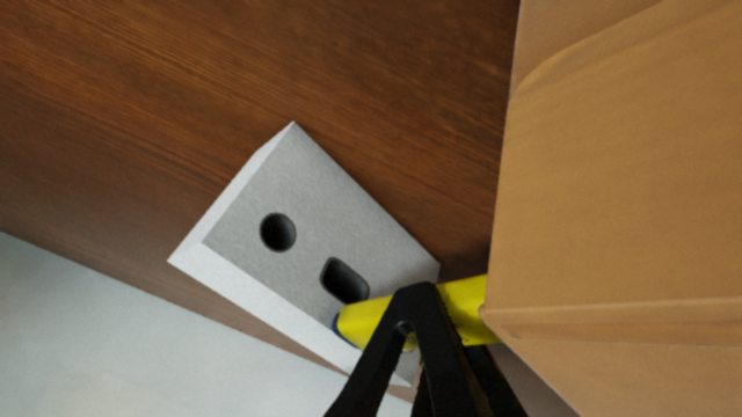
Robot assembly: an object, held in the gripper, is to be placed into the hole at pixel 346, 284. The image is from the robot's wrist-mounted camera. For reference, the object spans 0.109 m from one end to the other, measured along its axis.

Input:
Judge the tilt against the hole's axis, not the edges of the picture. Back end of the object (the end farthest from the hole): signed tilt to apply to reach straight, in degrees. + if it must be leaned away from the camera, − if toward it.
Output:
-6°

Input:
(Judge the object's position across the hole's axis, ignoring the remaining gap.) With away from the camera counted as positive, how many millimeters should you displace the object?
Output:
5.8 mm

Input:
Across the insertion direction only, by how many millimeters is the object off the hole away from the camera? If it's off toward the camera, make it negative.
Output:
-5.8 mm

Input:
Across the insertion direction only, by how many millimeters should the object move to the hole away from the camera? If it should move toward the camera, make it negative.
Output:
+5.8 mm

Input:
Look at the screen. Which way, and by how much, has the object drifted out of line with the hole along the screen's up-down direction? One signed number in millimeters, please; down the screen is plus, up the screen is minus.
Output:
+19.5 mm

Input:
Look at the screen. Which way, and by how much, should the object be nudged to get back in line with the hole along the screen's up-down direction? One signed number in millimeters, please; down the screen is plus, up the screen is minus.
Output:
-19.5 mm

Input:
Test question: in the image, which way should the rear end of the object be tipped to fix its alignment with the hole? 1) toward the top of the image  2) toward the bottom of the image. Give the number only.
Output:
2
